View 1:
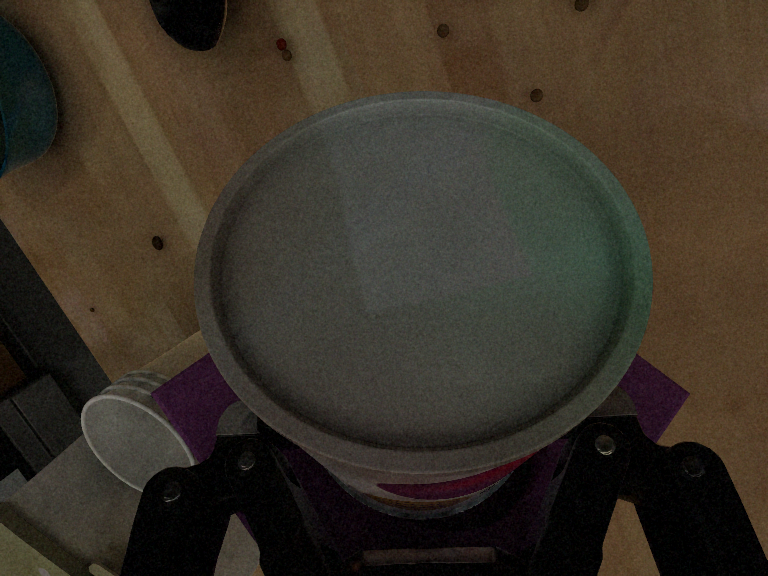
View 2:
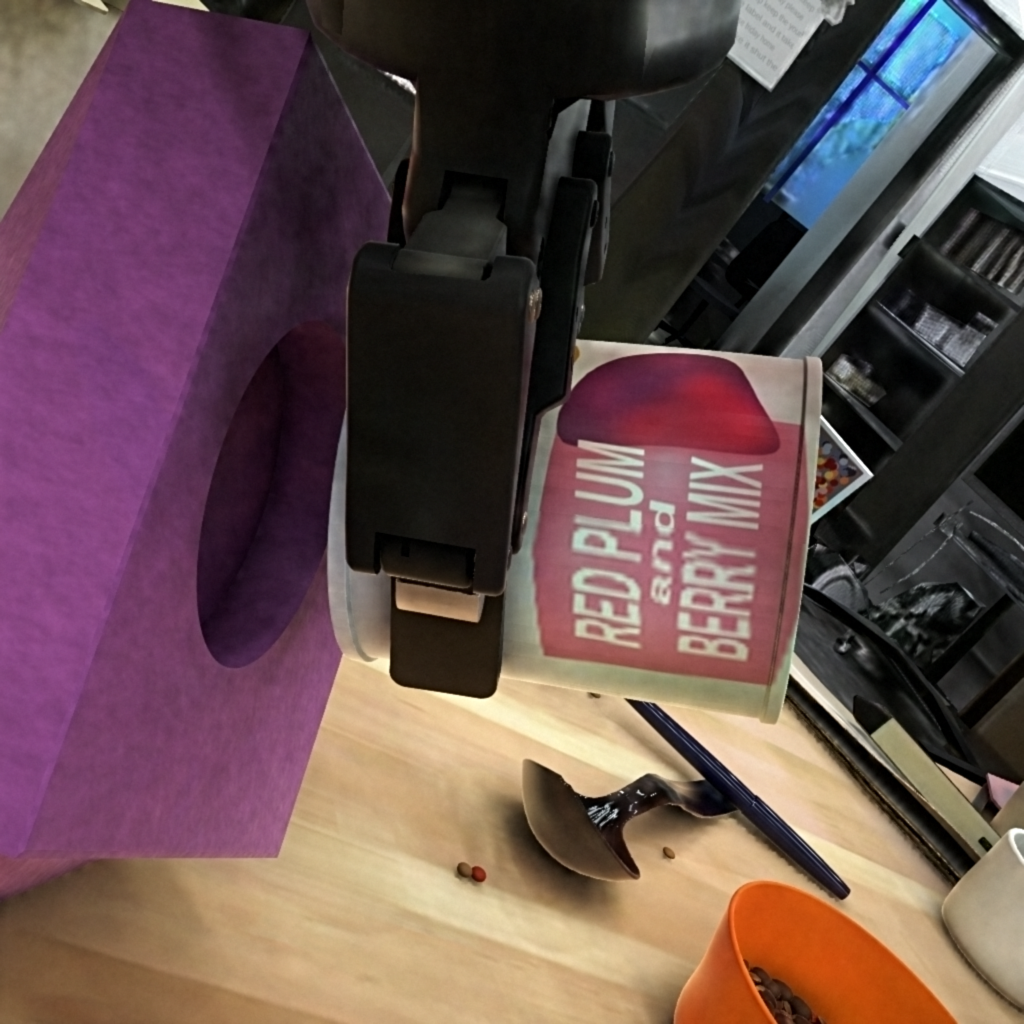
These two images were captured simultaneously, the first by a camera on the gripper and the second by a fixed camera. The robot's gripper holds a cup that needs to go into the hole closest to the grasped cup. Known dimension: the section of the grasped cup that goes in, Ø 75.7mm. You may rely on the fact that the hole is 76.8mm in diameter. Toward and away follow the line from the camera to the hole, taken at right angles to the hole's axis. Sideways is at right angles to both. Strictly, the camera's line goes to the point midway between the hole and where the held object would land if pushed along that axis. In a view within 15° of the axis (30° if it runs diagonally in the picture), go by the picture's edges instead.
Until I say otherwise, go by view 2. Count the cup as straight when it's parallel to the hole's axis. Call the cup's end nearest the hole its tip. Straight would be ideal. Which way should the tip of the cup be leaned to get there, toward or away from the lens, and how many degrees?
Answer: Away from the lens, 3°

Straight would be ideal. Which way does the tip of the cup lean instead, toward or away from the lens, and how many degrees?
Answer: Toward the lens, 3°

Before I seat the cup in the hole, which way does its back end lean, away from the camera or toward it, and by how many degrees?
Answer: Away from the camera, by 3 degrees.

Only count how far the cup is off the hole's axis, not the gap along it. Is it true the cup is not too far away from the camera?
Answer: No

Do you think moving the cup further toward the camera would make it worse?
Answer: No

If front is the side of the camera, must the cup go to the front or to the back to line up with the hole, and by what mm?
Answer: To the front, 10 mm.

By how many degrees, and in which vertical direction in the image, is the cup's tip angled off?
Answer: 8° down

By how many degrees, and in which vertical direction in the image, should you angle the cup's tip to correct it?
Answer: 8° up

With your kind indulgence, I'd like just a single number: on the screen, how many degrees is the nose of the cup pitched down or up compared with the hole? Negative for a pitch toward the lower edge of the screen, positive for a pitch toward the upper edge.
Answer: -8°

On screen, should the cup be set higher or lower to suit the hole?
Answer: lower

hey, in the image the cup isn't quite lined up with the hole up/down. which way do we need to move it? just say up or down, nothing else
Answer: down
